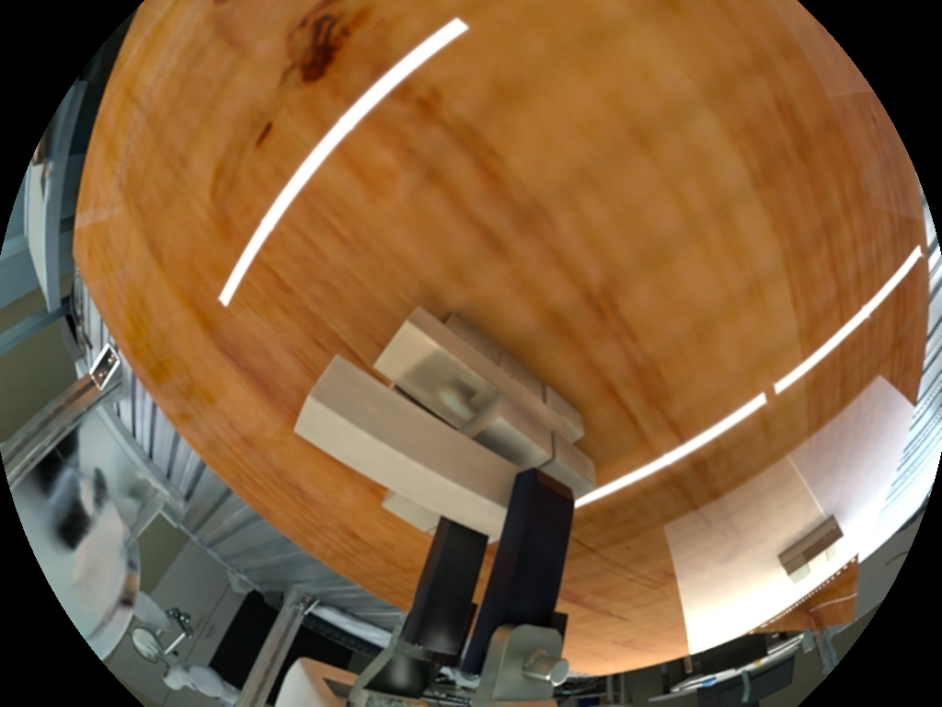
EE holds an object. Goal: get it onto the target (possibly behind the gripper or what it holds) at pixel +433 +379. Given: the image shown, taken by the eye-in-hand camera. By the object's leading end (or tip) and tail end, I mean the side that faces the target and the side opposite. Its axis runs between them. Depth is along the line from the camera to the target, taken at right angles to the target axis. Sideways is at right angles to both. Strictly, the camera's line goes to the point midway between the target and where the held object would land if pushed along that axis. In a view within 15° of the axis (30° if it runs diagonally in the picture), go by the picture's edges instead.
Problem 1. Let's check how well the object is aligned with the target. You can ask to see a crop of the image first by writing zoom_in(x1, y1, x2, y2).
zoom_in(300, 240, 640, 580)
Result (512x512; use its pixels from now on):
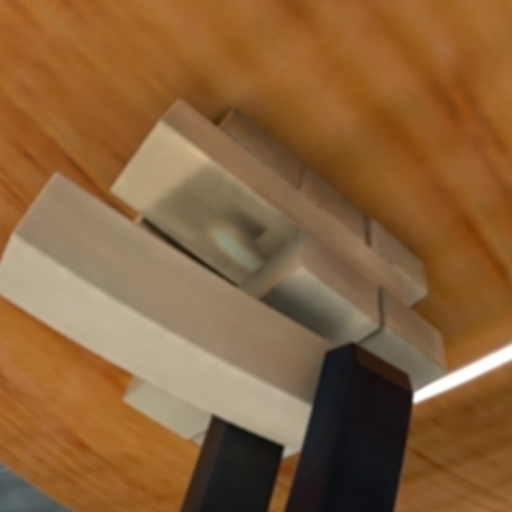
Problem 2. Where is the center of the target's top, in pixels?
(201, 209)
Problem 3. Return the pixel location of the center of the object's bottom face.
(207, 309)
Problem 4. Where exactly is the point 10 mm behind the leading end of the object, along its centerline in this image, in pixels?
(192, 353)
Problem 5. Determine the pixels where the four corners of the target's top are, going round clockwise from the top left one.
(159, 117), (302, 228), (237, 287), (107, 191)
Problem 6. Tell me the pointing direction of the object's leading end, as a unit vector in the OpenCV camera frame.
[0.22, -0.65, 0.73]
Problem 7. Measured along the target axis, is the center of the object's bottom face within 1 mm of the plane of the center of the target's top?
No
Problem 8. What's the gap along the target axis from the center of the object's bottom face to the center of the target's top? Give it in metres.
0.0249 m
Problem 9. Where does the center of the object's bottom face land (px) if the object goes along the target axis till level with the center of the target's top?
(232, 237)
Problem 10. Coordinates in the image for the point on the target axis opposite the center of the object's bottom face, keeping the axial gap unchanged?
(168, 277)
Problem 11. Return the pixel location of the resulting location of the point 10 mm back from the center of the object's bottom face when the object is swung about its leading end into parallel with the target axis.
(194, 346)
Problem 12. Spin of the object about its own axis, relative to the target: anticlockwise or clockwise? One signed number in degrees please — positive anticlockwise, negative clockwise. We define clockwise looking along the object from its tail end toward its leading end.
-1
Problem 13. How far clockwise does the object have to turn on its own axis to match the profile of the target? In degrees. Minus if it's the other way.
-1
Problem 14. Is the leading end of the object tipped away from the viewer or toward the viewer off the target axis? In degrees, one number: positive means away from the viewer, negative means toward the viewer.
-15
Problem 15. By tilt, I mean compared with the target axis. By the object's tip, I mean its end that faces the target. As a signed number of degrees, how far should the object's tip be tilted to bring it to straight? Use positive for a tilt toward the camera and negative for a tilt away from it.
-15°
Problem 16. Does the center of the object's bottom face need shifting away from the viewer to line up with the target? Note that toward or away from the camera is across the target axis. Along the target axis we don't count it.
No
